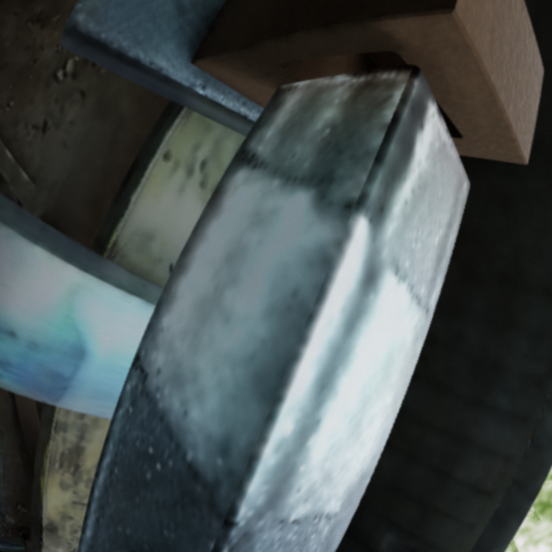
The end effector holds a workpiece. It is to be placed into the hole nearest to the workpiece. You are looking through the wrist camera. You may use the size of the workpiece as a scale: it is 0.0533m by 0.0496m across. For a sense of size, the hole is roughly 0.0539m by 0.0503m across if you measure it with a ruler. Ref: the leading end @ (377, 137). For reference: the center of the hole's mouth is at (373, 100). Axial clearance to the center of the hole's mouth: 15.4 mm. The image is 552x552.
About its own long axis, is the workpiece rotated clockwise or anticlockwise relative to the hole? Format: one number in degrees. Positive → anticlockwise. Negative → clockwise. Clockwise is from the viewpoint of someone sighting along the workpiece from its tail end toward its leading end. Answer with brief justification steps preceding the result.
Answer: Across its leading end, its midline runs from (319, 138) to (450, 136)
Matched to the hole, that would run from (319, 139) to (450, 135)
So it's rolled about 1° clockwise
Final answer: -1

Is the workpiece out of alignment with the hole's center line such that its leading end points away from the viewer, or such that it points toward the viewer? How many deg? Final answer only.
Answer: 16° away

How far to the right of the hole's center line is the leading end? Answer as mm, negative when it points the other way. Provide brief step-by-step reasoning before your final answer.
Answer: Leading end at (377, 137), hole at (373, 100)
Gap along the axis ≈ 15.4 mm
Pushed straight in, it lands at (391, 95)
Its miss has a component of 15.4 px to the right
Scale that way ≈ 2.92 px/mm
Offset = 15.4 / 2.92 = 5.3 mm
Final answer: 5.3

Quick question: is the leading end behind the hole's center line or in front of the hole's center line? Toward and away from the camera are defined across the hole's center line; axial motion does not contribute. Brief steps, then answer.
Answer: Leading end at (377, 137), hole at (373, 100)
Gap along the axis ≈ 15.4 mm
Pushed straight in, it lands at (391, 95)
Its miss has a component of 10.3 px toward the viewer
Scale that way ≈ 1.16 px/mm
Offset = 10.3 / 1.16 = 8.9 mm
Final answer: In front
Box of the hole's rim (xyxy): [277, 50, 464, 139]
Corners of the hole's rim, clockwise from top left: (277, 63), (395, 50), (464, 139), (361, 128)
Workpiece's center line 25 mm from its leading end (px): (348, 204)
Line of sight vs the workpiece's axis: 57°
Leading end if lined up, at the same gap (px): (359, 139)
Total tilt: 16°
